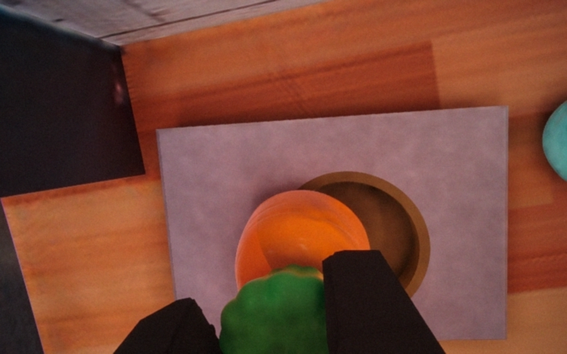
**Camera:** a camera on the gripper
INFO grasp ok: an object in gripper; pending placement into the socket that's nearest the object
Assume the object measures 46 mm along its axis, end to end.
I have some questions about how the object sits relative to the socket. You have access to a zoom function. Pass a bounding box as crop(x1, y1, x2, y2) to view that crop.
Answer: crop(140, 14, 480, 354)
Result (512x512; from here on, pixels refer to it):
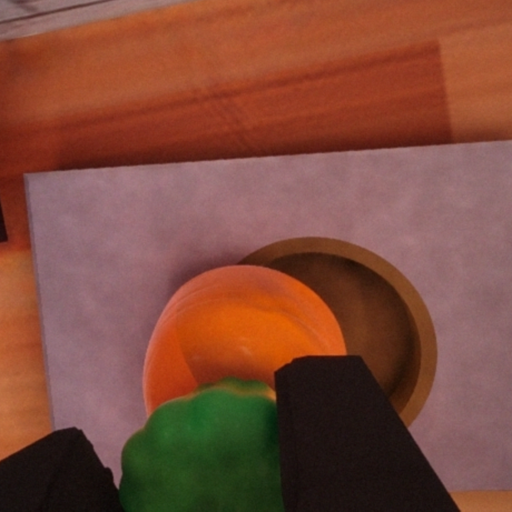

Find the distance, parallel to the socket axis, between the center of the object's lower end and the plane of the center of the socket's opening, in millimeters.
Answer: 6 mm

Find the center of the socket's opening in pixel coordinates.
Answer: (313, 354)

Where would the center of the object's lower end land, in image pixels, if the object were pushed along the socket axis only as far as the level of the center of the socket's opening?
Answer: (248, 344)

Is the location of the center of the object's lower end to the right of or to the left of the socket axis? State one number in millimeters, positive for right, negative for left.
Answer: -13

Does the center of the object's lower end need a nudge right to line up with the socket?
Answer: Yes

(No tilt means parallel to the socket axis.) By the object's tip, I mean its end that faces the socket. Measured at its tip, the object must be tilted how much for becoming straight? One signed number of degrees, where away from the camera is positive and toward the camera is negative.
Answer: +9°

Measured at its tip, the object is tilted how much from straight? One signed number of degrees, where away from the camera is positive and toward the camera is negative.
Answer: -9°

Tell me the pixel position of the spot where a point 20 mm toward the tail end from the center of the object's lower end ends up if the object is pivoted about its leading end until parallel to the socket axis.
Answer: (240, 391)

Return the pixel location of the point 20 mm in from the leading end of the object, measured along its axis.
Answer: (238, 409)

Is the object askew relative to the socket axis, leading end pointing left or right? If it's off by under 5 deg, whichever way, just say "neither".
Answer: neither

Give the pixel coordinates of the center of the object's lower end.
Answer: (247, 353)

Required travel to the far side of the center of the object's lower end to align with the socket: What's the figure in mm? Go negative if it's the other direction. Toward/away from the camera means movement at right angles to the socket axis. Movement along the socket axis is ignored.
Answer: 2

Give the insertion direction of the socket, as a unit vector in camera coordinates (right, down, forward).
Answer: [0.10, -0.15, 0.98]

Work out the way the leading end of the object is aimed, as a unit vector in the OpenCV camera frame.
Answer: [0.12, -0.31, 0.94]
